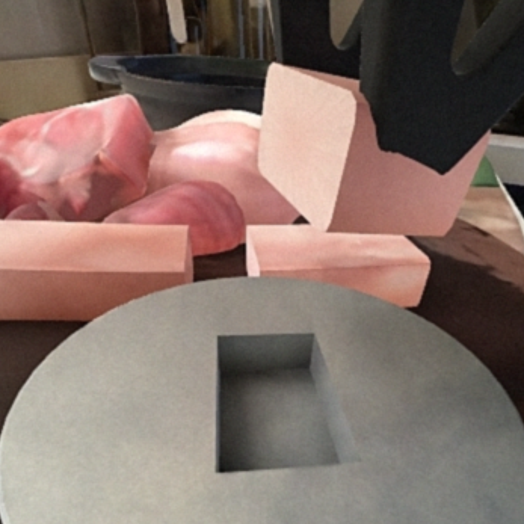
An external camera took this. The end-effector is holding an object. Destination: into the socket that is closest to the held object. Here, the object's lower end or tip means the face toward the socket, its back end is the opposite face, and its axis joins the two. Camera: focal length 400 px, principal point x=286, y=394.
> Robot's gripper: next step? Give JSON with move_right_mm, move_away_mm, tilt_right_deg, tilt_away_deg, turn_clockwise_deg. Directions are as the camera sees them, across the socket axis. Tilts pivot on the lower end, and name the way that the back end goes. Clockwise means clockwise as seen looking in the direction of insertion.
{"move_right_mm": -8.6, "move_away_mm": -26.2, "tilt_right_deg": -6, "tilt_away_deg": -2, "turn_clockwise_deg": 13}
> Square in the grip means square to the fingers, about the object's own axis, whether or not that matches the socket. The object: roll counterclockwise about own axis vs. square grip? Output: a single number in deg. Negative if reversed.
1
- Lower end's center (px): x=339, y=201
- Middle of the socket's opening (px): x=276, y=389
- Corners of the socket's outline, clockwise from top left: x=213, y=335, x=317, y=332, x=361, y=462, x=215, y=473
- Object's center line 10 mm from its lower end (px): x=353, y=146
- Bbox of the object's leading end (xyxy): [253, 168, 442, 241]
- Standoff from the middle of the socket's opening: 29.7 mm
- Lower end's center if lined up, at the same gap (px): x=285, y=250
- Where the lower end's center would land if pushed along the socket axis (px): x=321, y=324
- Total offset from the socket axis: 27.5 mm
